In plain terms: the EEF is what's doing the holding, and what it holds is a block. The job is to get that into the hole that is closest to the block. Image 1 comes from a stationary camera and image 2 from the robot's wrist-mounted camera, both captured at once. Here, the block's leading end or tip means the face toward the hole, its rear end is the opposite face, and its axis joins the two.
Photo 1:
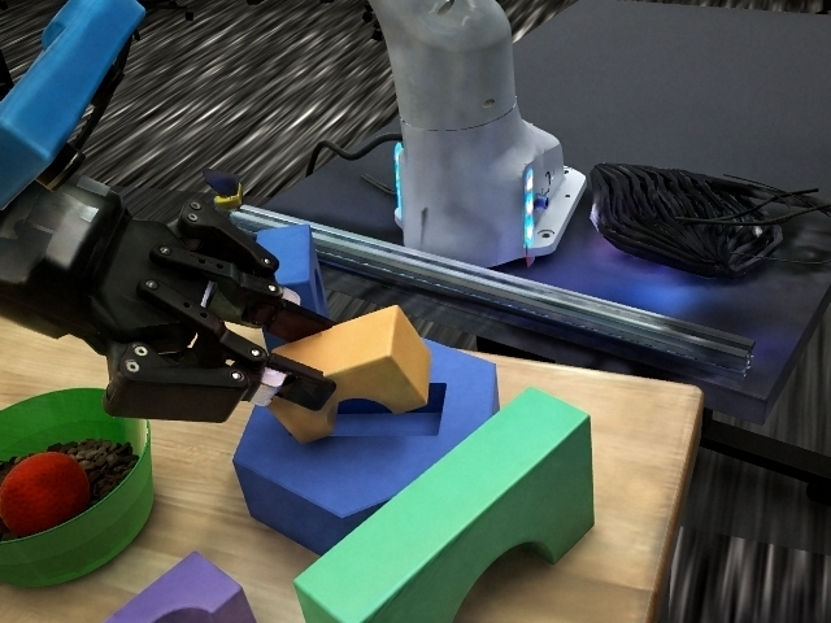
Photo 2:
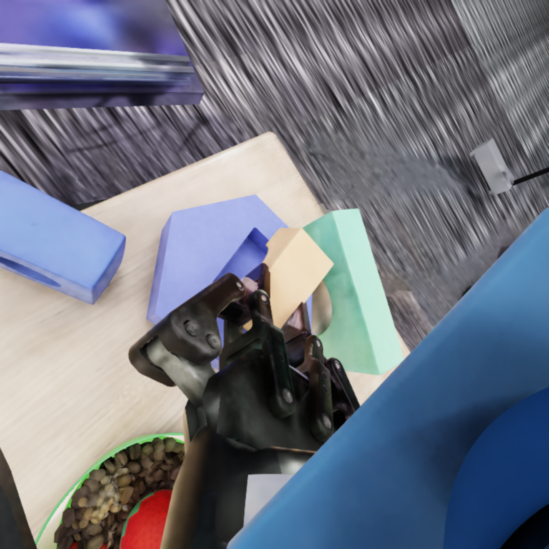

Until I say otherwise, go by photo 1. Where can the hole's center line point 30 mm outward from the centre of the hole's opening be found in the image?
[360, 366]
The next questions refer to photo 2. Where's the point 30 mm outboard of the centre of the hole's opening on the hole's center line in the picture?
[265, 269]
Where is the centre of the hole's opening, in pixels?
[248, 277]
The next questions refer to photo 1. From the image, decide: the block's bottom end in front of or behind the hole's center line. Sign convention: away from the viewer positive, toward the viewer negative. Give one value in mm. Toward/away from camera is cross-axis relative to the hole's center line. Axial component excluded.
-9.3
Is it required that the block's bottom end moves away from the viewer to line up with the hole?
Yes
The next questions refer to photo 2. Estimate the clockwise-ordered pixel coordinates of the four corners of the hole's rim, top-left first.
[254, 226], [289, 259], [241, 333], [198, 299]
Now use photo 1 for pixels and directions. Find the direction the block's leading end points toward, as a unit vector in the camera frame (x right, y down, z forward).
[0.46, 0.69, 0.56]
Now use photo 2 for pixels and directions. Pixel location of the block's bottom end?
[265, 278]
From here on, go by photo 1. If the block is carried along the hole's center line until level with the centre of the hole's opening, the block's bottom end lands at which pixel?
[370, 420]
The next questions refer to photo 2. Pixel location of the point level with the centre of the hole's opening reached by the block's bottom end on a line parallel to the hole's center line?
[257, 281]
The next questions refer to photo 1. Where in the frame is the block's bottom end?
[366, 399]
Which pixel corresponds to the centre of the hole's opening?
[369, 409]
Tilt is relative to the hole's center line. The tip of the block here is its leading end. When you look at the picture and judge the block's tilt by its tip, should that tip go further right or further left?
The tip should go further left.
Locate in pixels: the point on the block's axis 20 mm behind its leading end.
[347, 375]
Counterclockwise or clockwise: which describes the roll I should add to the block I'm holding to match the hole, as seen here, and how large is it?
Clockwise, 2.2°.
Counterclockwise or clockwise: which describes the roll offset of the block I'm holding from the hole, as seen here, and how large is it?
Counterclockwise, 2.2°.
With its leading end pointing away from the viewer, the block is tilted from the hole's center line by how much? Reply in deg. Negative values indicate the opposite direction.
0.8
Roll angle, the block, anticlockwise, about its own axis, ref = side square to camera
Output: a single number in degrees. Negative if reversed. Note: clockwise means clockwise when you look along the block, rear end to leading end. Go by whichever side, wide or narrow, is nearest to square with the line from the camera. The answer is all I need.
-31.6
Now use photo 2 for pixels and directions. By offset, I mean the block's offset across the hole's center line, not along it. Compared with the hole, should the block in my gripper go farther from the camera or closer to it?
It should go closer to the camera.
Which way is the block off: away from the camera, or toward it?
away
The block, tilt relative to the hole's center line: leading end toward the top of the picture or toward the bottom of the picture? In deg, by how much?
Up, 15.8 degrees
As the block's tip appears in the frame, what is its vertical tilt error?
Tip tilted up
